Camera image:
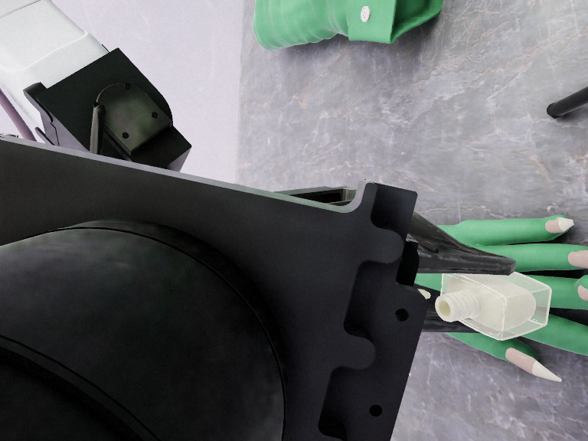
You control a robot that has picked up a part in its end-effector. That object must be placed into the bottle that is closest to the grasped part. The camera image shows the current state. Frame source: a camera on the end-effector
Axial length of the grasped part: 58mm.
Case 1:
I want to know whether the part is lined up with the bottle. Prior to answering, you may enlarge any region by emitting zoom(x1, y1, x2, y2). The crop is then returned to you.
zoom(390, 250, 490, 350)
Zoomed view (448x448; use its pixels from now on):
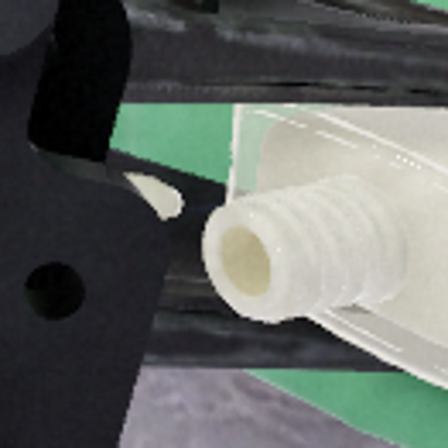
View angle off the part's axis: 53°

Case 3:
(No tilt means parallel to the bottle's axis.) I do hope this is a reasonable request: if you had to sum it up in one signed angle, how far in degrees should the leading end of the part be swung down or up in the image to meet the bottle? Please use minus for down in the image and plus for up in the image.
+13°

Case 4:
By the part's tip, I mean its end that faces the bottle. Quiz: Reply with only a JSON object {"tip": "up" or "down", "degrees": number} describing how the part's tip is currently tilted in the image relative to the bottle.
{"tip": "down", "degrees": 13}

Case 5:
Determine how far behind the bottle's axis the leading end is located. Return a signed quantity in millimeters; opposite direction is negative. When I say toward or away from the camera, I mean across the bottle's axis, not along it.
3.3
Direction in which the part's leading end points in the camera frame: [0.93, 0.17, 0.32]
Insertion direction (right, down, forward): [0.91, -0.05, 0.42]
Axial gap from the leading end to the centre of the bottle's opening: 3.4 mm
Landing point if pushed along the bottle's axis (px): [203, 197]
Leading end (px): [175, 202]
